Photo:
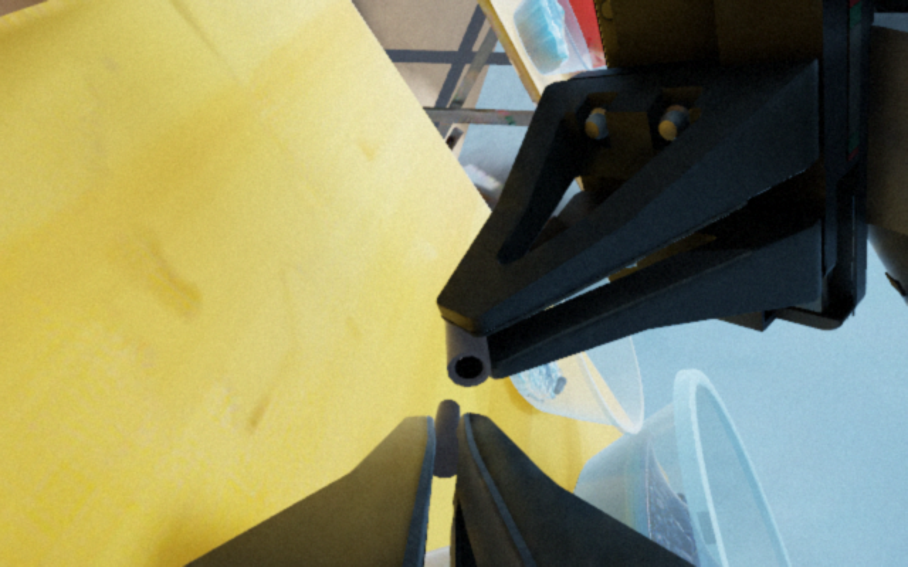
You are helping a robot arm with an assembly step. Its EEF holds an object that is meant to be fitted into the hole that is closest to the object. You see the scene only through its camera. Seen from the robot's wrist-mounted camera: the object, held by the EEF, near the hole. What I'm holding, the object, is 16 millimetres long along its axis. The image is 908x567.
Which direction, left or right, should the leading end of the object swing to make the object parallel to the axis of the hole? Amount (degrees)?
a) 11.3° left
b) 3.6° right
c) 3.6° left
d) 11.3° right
c

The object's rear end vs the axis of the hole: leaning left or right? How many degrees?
left, 3.6°

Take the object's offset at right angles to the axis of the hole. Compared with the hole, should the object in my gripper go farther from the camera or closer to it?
It should go closer to the camera.

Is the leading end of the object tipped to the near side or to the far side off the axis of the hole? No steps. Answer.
far side
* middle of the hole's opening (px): [469, 369]
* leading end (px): [448, 409]
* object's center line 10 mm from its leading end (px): [445, 440]
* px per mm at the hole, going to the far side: 4.2
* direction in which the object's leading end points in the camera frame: [0.05, -0.35, 0.94]
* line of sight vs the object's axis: 33.3°
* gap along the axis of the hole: 1.4 mm
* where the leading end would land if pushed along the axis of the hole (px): [448, 404]
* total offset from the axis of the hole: 9.3 mm
